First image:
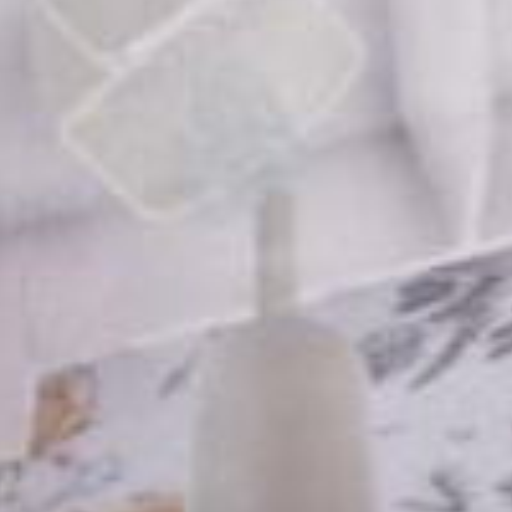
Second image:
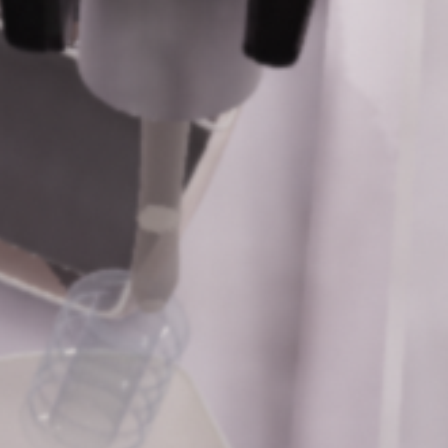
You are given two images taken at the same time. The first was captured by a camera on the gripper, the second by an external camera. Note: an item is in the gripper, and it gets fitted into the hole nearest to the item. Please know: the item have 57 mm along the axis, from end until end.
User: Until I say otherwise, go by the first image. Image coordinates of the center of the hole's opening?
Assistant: (254, 183)
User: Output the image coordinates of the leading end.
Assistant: (274, 192)
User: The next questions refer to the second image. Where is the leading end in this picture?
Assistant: (152, 305)
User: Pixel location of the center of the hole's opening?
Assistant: (130, 310)
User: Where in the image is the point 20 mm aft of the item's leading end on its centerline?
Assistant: (165, 129)
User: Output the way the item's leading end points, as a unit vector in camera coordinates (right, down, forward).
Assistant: [-0.05, 0.75, 0.66]
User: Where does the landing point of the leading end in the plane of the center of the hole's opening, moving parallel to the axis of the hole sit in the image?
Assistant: (147, 318)
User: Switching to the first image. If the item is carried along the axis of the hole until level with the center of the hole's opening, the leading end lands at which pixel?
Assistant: (269, 183)
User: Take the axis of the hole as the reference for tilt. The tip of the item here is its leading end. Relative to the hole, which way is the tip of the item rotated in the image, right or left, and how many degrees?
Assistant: Right, 13 degrees
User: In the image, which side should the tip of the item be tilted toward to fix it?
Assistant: Left
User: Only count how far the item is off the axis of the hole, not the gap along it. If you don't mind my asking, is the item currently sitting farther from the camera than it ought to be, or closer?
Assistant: farther
